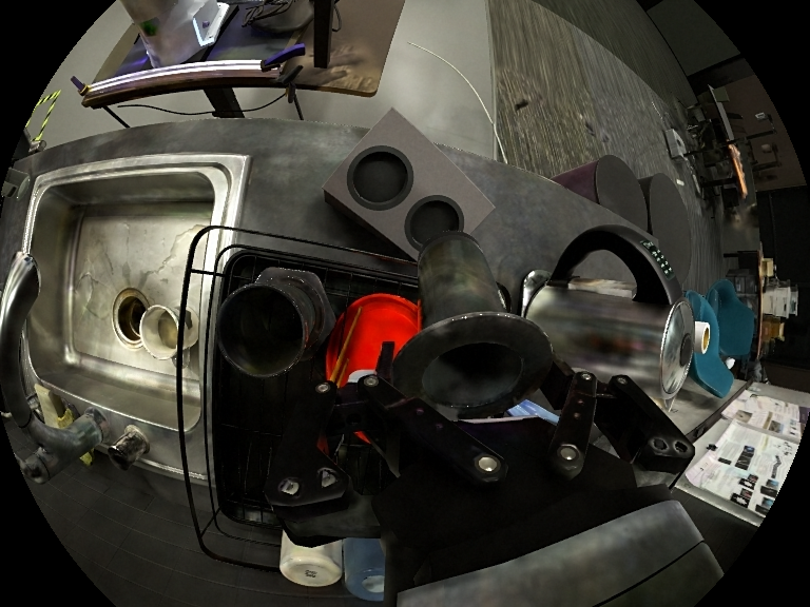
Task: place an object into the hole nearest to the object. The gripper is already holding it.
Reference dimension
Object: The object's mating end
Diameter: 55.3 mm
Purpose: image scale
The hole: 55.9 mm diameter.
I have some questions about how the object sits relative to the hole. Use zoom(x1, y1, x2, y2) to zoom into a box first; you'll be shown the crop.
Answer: zoom(300, 100, 580, 380)
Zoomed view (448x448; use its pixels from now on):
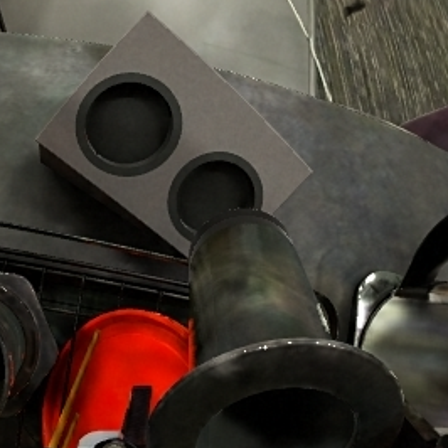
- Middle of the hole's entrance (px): (216, 200)
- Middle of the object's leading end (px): (241, 256)
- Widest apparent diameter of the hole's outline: 82 px
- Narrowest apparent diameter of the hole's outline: 75 px
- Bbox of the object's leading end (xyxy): [188, 207, 293, 300]
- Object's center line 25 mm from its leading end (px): (247, 281)
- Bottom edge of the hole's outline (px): (214, 238)
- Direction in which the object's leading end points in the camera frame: [0.03, -0.59, 0.80]
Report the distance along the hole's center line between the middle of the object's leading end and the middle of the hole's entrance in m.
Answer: Unclear from this far: about 0.064 to 0.097 m. A closer look would settle it.
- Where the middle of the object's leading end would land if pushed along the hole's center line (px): (203, 210)
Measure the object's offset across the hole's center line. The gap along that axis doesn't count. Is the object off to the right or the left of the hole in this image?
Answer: The left
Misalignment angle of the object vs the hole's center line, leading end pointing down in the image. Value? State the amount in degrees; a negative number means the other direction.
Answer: -6
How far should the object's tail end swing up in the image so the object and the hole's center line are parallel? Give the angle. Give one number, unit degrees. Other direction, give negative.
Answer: 6
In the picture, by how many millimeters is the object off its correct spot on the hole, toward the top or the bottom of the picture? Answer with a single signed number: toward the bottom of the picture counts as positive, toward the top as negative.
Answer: +7 mm
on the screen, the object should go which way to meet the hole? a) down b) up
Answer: b
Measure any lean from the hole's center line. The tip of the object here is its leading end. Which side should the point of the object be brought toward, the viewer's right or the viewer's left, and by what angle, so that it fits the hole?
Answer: The viewer's left, 11°
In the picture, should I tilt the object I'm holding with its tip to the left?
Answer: Yes
